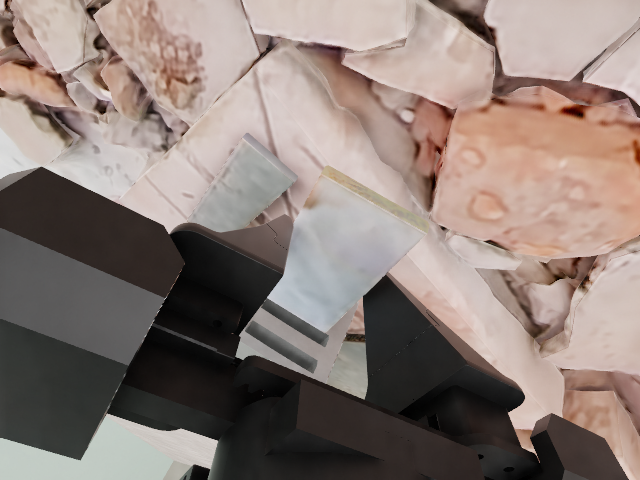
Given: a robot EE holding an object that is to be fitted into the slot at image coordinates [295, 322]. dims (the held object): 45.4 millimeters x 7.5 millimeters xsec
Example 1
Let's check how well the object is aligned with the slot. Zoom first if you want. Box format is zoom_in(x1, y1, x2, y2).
zoom_in(210, 120, 500, 410)
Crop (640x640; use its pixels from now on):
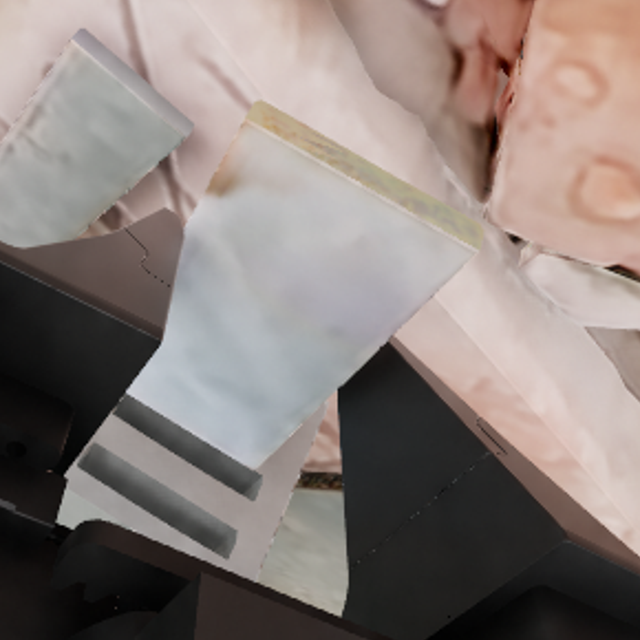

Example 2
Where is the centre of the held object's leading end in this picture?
[183, 414]

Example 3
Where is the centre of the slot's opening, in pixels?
[188, 446]

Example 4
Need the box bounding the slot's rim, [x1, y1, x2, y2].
[109, 389, 265, 503]

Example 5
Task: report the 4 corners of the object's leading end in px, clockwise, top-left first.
[114, 358], [263, 448], [253, 471], [100, 379]

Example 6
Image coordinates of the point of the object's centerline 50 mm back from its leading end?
[254, 319]

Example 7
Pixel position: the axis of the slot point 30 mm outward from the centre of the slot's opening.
[227, 399]

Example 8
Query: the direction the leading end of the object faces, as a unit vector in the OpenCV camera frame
[-0.35, 0.54, 0.77]

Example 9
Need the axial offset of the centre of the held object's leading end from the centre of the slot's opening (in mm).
19.7 mm

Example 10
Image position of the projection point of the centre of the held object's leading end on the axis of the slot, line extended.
[213, 416]

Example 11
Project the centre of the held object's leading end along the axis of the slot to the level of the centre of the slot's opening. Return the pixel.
[160, 444]

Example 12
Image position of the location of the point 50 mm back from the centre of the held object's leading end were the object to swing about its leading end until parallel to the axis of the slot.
[259, 315]

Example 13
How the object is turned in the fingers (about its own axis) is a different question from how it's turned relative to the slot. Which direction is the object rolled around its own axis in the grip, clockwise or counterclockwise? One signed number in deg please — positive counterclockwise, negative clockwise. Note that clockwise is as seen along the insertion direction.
-11

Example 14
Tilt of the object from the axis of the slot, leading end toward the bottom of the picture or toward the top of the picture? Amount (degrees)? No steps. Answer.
up, 2°

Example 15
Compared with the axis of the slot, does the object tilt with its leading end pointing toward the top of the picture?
yes

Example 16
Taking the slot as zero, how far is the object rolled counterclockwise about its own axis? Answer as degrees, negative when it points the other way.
1
